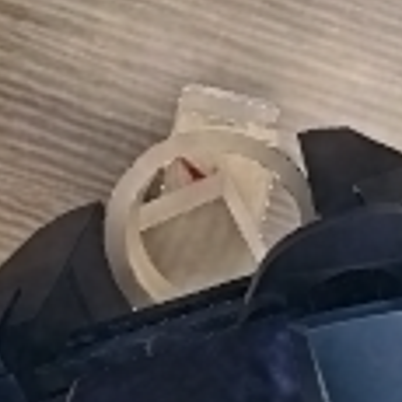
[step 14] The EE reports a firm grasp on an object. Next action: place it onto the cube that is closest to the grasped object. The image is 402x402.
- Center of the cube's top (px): [193, 272]
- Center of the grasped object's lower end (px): [218, 223]
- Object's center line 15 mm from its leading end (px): [213, 237]
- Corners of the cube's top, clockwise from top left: [107, 244], [225, 190], [277, 299], [163, 350]
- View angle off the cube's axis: 20 deg
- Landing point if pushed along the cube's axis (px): [219, 209]
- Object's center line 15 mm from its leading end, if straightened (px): [216, 244]

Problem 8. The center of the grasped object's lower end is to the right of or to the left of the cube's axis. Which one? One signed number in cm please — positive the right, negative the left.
0.37

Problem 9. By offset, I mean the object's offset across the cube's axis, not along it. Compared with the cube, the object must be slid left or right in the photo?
Left

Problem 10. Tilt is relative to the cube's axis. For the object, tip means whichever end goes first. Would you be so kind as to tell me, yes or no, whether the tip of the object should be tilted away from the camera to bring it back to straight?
No

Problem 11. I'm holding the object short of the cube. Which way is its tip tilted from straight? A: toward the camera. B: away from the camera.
B

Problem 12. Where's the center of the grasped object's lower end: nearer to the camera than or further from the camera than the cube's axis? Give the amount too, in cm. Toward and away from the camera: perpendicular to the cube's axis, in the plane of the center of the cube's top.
Nearer, 1.58 cm
